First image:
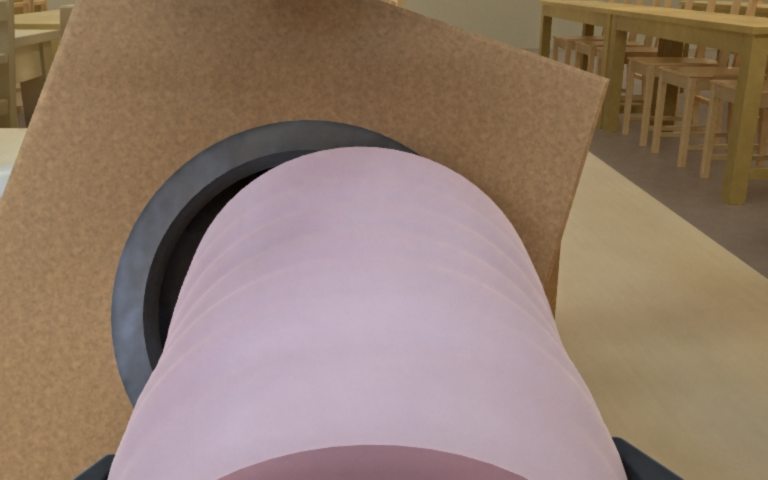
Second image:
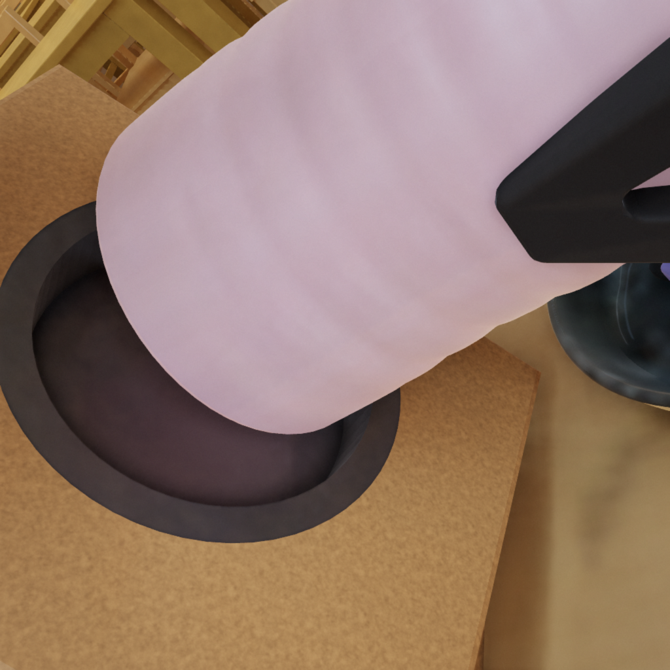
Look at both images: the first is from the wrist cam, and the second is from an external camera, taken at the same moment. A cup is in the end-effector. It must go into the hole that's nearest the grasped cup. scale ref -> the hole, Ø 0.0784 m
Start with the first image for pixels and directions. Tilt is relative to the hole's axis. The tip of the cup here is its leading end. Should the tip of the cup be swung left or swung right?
It should be swung left.
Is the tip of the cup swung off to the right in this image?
Yes.
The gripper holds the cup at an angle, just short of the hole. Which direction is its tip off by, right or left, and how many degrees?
Right, 3 degrees
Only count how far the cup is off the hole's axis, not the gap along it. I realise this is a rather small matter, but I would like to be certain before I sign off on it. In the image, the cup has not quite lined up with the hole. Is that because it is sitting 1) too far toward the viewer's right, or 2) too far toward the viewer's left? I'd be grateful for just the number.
1
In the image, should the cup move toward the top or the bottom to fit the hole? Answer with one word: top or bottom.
top
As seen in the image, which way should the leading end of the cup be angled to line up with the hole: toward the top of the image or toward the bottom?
bottom
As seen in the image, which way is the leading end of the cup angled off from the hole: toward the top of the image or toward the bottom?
top
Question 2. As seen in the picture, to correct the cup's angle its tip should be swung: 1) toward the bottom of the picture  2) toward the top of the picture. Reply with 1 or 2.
1
